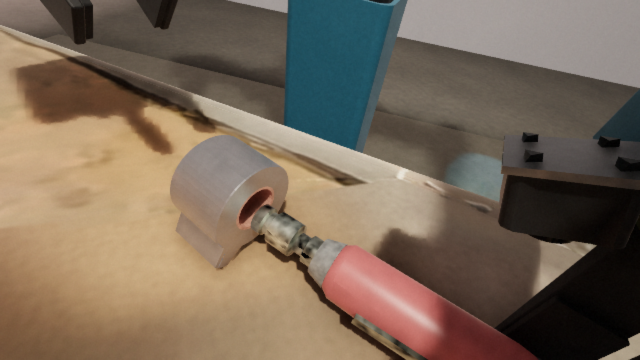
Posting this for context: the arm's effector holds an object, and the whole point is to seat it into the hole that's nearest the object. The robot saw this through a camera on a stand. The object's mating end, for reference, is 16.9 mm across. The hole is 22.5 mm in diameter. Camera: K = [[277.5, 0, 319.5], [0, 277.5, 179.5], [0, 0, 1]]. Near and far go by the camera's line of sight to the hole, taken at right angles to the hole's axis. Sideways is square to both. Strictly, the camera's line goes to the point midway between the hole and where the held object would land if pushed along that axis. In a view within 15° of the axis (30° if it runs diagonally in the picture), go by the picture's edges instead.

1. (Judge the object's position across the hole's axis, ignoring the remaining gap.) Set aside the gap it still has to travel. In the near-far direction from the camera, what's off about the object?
It's too far from the camera.
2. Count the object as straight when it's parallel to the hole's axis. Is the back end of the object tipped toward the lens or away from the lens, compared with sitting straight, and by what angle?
Away from the lens, 2°
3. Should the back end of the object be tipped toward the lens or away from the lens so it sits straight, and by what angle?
Toward the lens, 2°
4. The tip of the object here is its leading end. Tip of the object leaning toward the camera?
Yes
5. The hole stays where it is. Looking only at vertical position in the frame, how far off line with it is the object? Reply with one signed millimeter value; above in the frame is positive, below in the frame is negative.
-2.1 mm
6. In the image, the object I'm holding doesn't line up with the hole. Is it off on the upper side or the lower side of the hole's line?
lower
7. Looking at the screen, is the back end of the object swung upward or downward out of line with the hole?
upward
